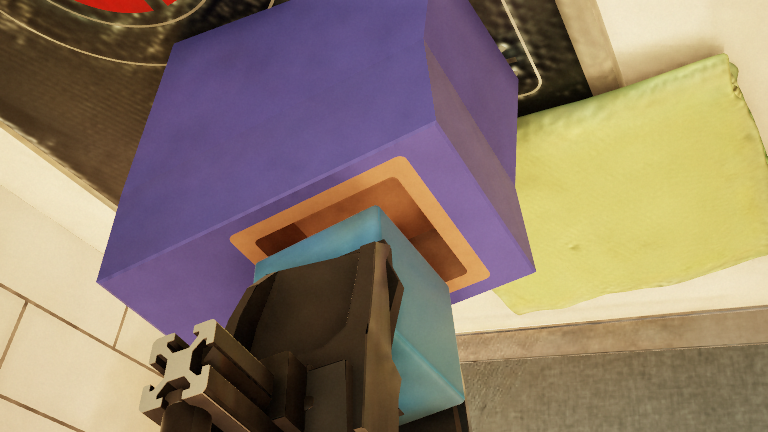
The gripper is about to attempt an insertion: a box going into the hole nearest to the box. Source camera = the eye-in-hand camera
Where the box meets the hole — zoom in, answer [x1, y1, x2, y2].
[130, 2, 560, 432]
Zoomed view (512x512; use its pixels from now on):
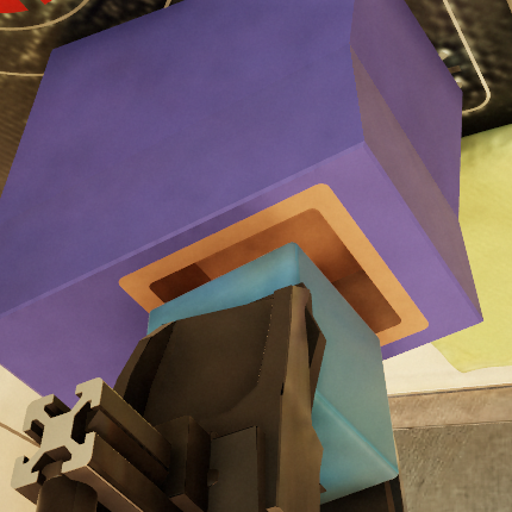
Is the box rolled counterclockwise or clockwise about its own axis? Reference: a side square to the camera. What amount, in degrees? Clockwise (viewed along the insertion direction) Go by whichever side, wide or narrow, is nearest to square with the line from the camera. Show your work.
Across its leading end, its midline runs from (197, 355) to (340, 290)
Square to the camera, that would run from (180, 325) to (351, 321)
So it's rolled about 32° counterclockwise
So: 32° counterclockwise
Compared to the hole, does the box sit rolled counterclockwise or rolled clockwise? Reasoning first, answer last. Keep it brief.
Across its leading end, its midline runs from (197, 355) to (340, 290)
Matched to the hole, that would run from (195, 353) to (341, 292)
So it's rolled about 2° counterclockwise
So: Counterclockwise
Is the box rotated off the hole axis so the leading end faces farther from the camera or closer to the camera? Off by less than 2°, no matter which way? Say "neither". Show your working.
If it were straight, the box would be seen about 48° from end-on
It's seen about 48° from end-on
Its back end leans 48 - 48 = 0°
So: neither
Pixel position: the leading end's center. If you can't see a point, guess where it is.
(266, 323)
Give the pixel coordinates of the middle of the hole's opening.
(278, 304)
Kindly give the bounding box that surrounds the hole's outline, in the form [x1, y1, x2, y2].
[145, 206, 403, 385]
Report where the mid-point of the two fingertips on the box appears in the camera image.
(275, 363)
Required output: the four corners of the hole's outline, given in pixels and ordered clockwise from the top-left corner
(145, 284), (315, 206), (403, 322), (247, 385)
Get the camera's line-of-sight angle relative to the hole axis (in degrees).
47
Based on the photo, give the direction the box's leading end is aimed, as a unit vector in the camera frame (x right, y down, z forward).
[-0.04, -0.69, 0.72]
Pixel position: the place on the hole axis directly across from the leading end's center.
(279, 323)
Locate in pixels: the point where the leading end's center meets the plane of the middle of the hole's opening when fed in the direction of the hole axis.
(266, 304)
